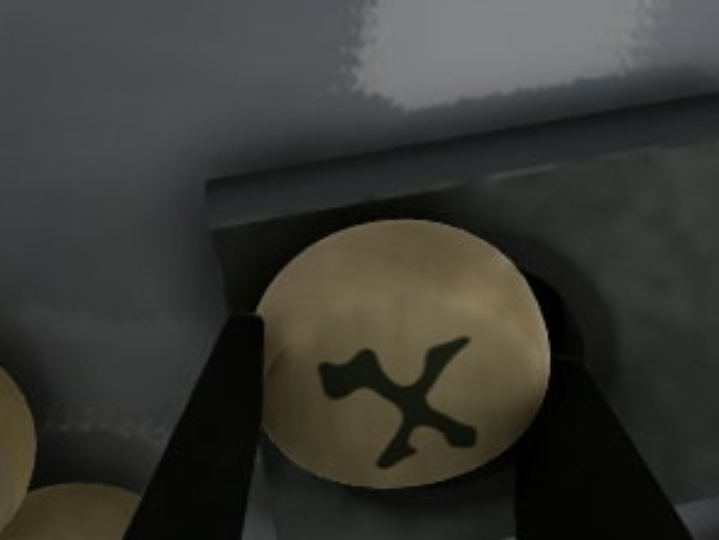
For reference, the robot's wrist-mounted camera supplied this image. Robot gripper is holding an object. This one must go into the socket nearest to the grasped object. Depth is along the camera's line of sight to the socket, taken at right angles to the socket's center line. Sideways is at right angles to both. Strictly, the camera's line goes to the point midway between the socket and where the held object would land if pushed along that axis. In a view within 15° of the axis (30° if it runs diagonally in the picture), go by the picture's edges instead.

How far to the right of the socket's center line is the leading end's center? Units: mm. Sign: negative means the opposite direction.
-4.7

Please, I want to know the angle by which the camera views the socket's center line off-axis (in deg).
37°

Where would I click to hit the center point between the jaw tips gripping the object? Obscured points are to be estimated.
x=388, y=354

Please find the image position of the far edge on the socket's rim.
x=489, y=477

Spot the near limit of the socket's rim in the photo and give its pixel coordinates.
x=409, y=272

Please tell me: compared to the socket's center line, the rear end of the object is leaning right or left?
left

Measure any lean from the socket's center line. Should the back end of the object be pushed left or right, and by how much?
Right, 8°

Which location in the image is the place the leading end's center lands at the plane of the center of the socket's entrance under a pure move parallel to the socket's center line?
x=384, y=307

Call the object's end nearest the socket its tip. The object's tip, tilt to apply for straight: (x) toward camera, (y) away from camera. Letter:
y

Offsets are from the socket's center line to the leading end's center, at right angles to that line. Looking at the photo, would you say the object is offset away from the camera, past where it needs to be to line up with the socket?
No

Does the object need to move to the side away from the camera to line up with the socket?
Yes

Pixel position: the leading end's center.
x=391, y=325

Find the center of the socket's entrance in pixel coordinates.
x=452, y=382

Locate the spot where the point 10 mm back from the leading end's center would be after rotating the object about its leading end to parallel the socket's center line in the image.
x=406, y=367

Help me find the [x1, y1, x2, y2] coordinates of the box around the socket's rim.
[316, 260, 584, 488]

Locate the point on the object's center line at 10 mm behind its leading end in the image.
x=400, y=381

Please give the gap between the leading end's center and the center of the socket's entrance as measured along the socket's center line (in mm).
4.5 mm

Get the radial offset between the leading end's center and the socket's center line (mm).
16.4 mm
